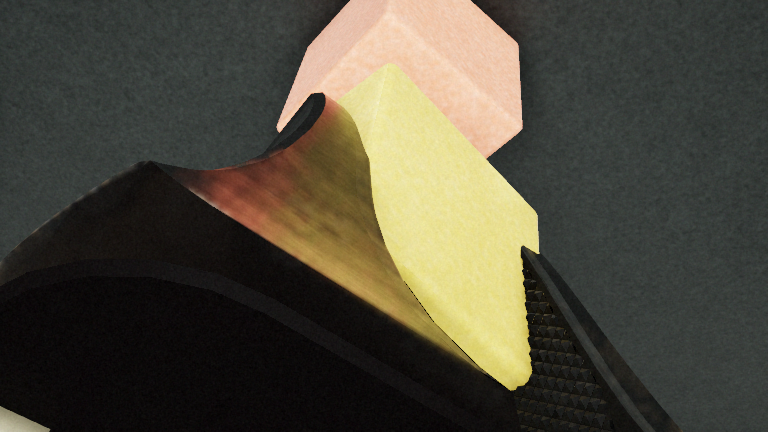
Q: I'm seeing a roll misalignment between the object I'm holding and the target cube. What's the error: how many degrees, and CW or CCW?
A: 7° CW
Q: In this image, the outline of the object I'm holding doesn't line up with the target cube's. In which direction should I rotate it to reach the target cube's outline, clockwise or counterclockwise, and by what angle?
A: Counterclockwise, 7°.
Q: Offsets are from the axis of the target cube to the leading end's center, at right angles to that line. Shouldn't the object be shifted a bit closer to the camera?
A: No
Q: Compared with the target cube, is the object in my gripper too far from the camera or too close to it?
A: It's too close to the camera.
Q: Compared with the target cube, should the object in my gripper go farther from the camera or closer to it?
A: It should go farther from the camera.
